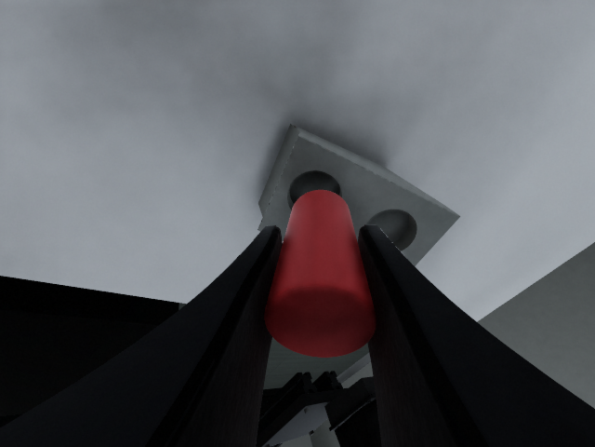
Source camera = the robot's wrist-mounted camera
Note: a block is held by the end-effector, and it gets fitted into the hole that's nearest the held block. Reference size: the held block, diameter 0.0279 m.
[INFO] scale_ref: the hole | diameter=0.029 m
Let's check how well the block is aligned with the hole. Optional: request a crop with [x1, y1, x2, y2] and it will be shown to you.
[170, 120, 430, 380]
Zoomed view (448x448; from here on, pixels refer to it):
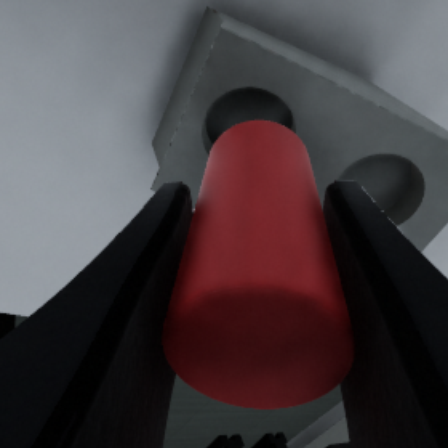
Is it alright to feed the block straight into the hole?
Not yet. Tilt the block's tail end 2 deg to the near side, pivoting on its leading end. Move the block 3 mm left and 4 mm to the near side. Then guide it straight in.
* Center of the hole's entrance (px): (248, 134)
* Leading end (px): (258, 166)
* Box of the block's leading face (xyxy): [208, 118, 309, 208]
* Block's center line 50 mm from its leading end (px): (256, 308)
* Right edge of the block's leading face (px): (309, 166)
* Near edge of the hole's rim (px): (247, 87)
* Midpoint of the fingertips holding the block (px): (258, 213)
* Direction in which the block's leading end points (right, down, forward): [0.10, -0.48, 0.87]
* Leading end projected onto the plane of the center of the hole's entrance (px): (257, 147)
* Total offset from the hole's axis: 5 mm
